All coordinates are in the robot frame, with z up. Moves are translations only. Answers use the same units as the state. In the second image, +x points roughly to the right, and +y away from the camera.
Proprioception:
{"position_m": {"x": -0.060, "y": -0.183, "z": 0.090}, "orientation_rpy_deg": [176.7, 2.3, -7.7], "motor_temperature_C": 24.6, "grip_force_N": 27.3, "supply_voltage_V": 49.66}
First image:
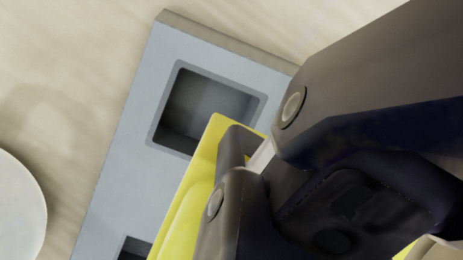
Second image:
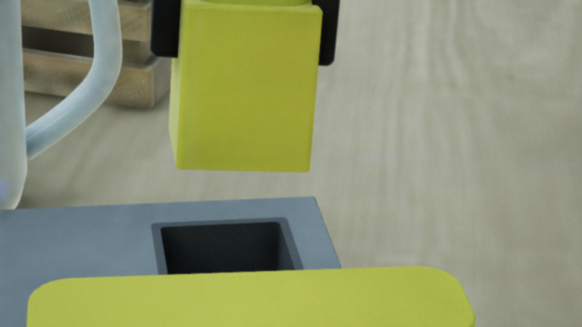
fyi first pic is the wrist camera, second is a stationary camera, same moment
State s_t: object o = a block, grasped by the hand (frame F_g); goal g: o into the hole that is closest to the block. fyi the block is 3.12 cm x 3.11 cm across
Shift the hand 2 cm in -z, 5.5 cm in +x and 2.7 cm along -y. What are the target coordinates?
{"x": -0.005, "y": -0.210, "z": 0.070}

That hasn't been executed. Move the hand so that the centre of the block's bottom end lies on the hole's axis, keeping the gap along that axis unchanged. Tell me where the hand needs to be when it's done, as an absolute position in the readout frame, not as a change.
{"x": -0.060, "y": -0.171, "z": 0.090}
